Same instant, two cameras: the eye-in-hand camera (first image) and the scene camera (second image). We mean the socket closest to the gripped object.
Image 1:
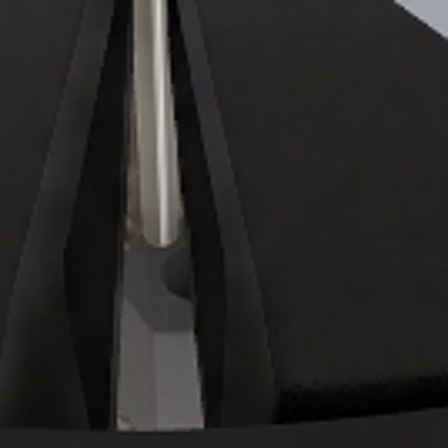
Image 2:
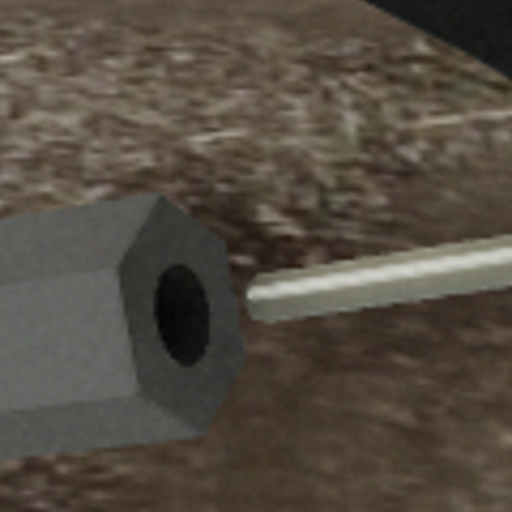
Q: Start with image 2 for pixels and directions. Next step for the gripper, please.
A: Move the gripped object 5 mm closer to the camera. Then push it straight in.
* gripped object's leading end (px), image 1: (161, 237)
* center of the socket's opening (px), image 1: (198, 272)
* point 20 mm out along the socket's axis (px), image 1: (199, 176)
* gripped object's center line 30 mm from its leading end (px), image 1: (154, 77)
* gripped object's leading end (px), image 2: (254, 299)
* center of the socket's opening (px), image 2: (183, 314)
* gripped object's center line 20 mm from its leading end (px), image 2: (442, 271)
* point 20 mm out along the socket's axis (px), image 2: (369, 287)
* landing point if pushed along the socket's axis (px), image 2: (212, 305)
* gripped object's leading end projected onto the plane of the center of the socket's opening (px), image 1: (161, 258)
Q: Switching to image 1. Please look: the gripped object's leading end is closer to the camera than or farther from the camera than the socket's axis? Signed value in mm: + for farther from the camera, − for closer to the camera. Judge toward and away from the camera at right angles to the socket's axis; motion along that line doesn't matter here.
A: 3
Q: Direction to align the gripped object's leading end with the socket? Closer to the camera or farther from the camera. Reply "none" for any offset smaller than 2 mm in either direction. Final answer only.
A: closer
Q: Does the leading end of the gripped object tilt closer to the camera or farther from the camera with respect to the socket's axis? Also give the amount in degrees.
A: 0 degrees
